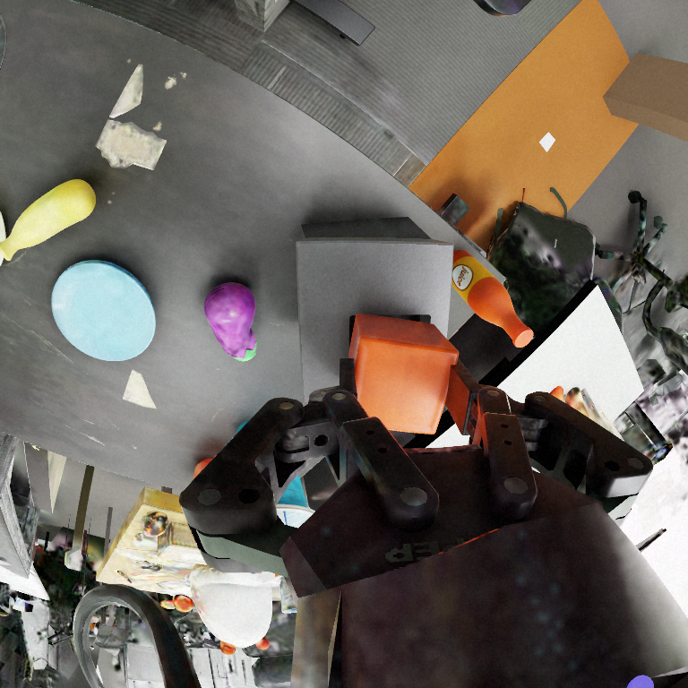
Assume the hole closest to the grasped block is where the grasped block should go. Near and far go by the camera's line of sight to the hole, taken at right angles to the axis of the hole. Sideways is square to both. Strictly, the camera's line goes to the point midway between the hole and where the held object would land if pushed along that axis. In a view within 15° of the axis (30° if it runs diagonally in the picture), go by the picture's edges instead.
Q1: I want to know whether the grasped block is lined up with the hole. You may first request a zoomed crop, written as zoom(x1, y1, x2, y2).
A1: zoom(320, 300, 460, 440)
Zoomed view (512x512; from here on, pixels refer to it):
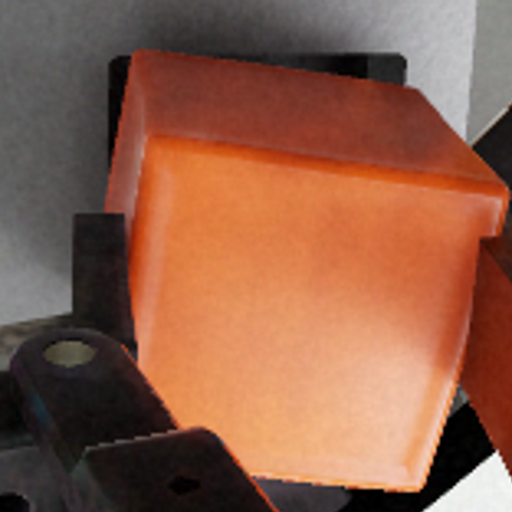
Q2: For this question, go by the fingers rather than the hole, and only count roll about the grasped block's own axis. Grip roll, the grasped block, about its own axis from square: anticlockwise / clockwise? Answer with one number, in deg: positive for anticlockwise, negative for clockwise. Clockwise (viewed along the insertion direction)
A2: -9
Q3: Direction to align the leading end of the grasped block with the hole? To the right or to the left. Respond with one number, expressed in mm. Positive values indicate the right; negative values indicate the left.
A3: 0.7
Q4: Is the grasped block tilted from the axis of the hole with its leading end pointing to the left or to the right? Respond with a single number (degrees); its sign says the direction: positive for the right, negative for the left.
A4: 0
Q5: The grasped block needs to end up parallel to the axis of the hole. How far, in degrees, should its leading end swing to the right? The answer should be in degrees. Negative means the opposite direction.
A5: 0
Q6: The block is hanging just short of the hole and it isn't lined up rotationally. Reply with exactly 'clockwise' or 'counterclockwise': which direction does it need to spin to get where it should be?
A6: counterclockwise
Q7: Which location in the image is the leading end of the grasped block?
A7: (252, 200)
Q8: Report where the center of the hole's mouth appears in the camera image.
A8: (254, 193)
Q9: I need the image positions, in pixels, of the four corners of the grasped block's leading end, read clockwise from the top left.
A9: (130, 42), (422, 86), (358, 341), (86, 309)
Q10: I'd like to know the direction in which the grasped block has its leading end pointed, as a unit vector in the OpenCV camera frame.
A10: [-0.01, -0.35, 0.94]
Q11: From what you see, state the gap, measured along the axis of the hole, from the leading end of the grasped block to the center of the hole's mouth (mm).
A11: 2.0
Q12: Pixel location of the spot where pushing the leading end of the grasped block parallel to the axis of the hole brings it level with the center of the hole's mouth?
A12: (250, 195)
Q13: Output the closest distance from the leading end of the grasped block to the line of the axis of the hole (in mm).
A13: 0.7
